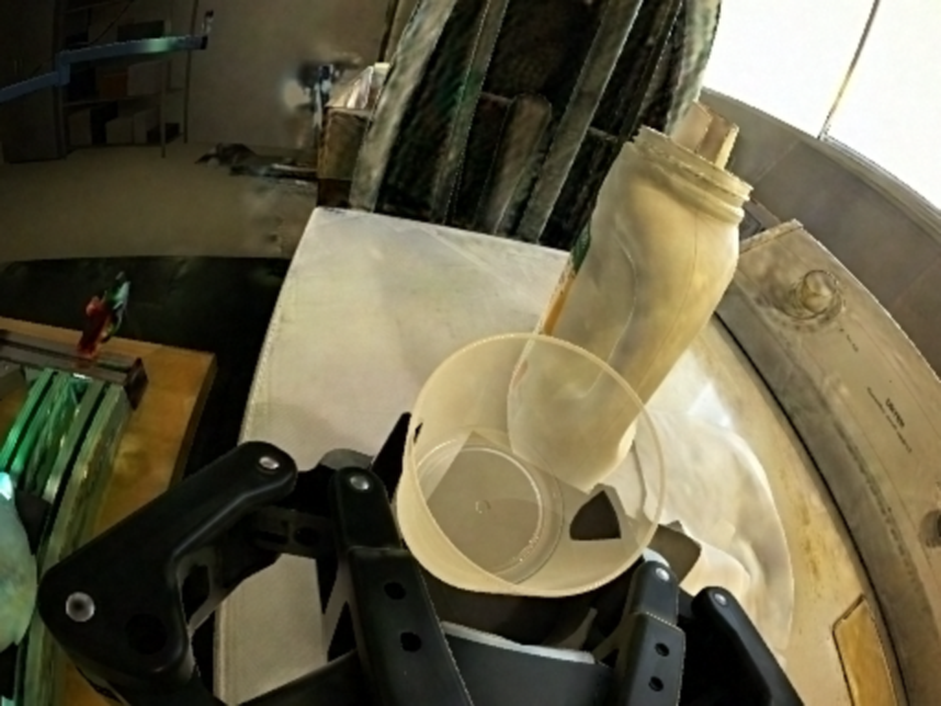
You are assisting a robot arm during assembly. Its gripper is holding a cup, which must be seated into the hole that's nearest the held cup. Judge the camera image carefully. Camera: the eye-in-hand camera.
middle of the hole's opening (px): (522, 571)
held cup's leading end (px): (481, 507)
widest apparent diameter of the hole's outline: 161 px
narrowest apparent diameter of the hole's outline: 146 px
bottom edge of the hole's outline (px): (527, 652)
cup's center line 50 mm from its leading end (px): (536, 463)
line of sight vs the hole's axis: 29°
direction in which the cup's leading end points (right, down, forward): [-0.25, 0.55, 0.80]
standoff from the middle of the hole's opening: 19.1 mm
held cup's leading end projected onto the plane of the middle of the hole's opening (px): (466, 527)
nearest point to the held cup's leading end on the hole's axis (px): (544, 556)
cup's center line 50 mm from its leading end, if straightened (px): (539, 426)

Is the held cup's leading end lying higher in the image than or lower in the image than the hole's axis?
higher

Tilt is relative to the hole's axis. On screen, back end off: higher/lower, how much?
Lower, 13°

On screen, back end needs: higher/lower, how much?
Higher, 13°

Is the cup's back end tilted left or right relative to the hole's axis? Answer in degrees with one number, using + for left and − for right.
2

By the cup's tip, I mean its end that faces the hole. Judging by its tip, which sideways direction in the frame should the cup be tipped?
Left
